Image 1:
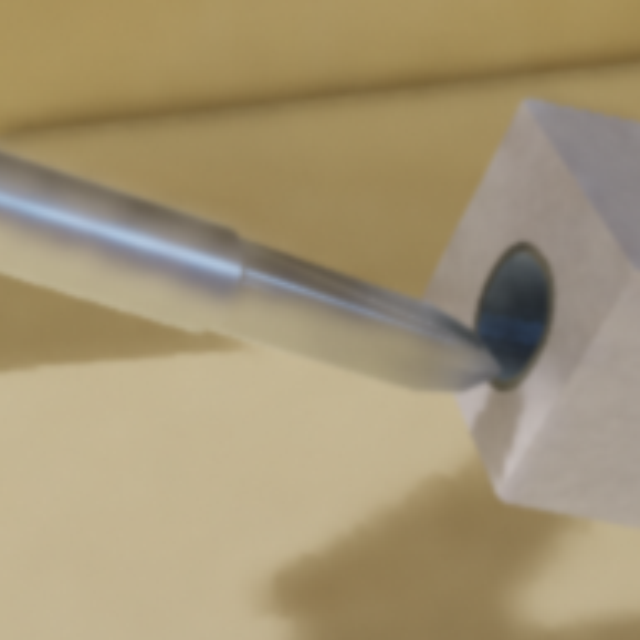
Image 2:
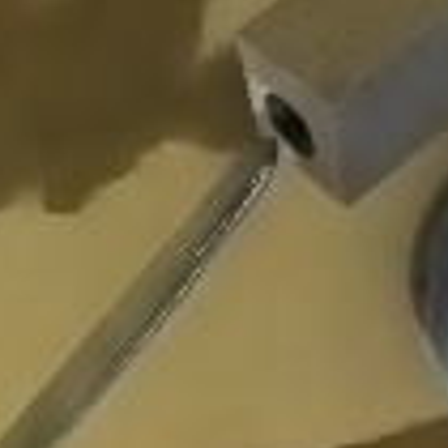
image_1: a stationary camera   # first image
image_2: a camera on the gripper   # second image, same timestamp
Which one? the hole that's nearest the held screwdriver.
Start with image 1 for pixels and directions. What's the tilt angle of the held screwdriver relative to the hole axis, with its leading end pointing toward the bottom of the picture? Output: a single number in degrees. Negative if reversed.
6
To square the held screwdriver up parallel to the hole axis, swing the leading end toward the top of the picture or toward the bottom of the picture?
up
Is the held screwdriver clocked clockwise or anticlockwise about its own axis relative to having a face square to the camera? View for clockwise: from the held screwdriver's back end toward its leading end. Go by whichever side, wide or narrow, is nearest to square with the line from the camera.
clockwise
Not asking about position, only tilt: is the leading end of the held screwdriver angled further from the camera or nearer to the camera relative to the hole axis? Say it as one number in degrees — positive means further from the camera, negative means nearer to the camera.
12
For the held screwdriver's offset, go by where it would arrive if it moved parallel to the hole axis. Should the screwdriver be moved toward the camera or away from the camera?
away from the camera
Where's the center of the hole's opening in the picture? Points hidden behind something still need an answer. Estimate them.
(512, 316)
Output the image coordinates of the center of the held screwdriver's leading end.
(495, 370)
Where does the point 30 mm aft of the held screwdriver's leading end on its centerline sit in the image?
(92, 240)
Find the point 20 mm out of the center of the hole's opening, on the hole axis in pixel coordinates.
(223, 257)
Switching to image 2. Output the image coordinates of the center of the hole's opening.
(289, 126)
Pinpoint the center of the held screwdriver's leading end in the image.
(275, 139)
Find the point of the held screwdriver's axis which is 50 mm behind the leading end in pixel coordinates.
(51, 416)
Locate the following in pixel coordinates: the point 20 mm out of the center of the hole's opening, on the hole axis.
(180, 209)
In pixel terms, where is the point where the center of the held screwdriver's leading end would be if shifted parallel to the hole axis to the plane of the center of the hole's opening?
(282, 134)
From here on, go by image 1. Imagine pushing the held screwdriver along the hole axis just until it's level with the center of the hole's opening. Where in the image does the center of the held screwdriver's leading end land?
(514, 374)
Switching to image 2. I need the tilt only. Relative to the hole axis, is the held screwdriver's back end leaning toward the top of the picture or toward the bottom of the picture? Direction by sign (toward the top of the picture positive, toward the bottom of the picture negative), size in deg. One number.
-14
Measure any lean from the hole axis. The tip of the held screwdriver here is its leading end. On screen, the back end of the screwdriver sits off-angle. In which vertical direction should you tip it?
Up
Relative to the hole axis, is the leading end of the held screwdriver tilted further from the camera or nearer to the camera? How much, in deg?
further, 1°
